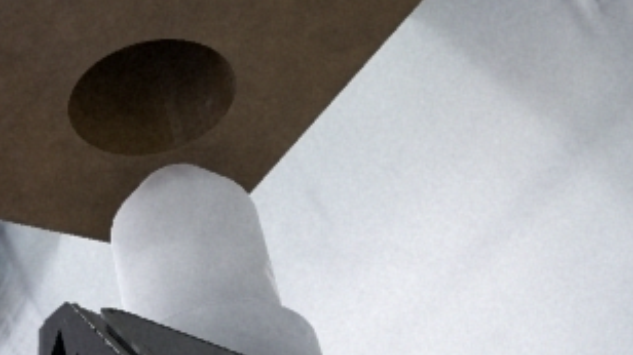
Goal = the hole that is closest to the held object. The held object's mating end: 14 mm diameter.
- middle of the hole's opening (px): [153, 99]
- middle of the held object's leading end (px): [174, 183]
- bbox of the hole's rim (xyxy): [67, 39, 235, 155]
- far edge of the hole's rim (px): [166, 151]
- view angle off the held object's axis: 50°
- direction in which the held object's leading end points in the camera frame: [-0.26, -0.70, 0.66]
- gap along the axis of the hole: 0.55 cm
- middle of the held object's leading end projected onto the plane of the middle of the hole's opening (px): [163, 141]
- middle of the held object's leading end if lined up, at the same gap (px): [164, 141]
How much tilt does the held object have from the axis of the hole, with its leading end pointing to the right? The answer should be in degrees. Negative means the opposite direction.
1
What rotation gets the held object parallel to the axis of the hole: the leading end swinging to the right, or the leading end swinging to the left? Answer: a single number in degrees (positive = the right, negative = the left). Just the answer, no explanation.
-1
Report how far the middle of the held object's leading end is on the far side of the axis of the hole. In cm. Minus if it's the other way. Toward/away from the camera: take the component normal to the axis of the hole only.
0.66
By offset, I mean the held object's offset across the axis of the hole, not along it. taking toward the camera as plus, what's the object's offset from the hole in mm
-6.6 mm
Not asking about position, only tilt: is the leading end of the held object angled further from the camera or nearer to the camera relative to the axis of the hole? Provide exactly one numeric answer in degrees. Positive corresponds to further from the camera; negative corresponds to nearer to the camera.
1
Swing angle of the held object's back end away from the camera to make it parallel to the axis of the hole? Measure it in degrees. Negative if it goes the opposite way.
1
